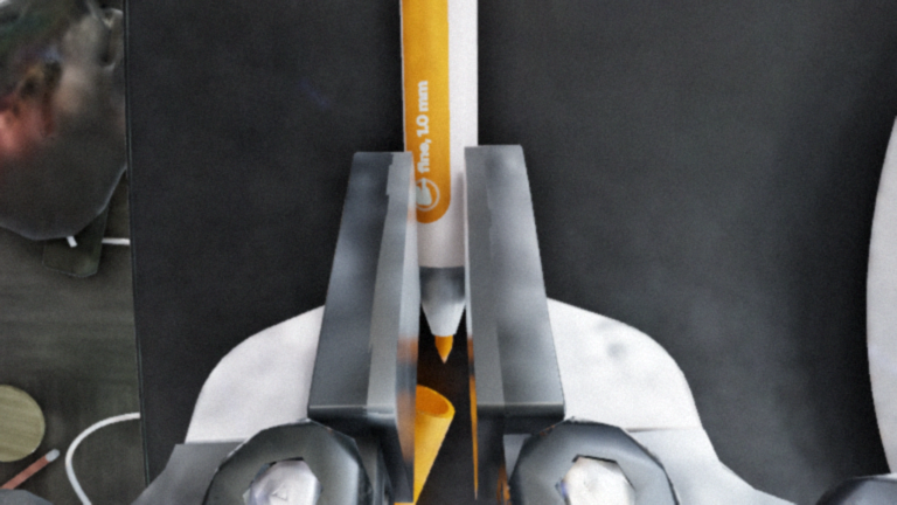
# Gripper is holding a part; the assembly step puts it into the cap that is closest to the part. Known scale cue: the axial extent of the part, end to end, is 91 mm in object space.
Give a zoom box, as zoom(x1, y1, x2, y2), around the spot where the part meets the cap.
zoom(270, 115, 660, 505)
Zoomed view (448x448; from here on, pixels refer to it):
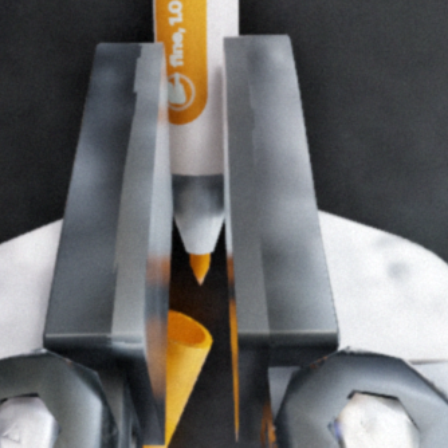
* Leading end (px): x=200, y=286
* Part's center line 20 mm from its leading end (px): x=197, y=137
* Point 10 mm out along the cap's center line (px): x=205, y=263
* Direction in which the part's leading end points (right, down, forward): [0.02, 0.99, 0.17]
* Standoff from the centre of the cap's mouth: 7.8 mm
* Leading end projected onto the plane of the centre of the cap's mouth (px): x=178, y=337
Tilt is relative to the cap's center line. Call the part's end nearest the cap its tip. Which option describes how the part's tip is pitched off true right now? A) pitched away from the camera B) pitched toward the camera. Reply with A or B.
A
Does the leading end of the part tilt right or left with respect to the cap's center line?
Right
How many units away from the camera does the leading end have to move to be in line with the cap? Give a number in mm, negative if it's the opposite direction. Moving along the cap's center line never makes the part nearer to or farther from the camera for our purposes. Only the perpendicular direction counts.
3.2
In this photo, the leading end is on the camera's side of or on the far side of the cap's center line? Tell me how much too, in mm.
3.2 mm to the camera's side
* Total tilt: 23°
